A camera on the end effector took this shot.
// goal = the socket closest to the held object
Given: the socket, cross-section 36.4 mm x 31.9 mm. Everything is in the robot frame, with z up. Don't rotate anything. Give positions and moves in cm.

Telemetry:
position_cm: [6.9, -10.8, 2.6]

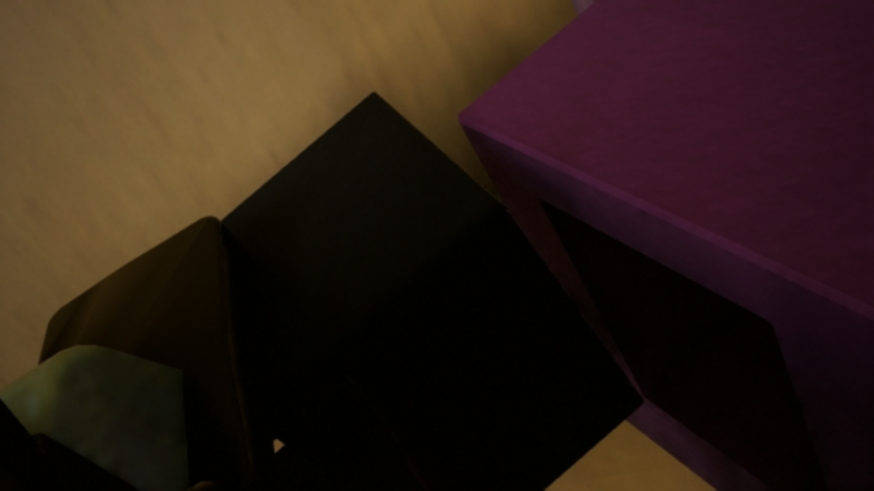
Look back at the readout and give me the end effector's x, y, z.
[6.9, -10.8, 2.6]
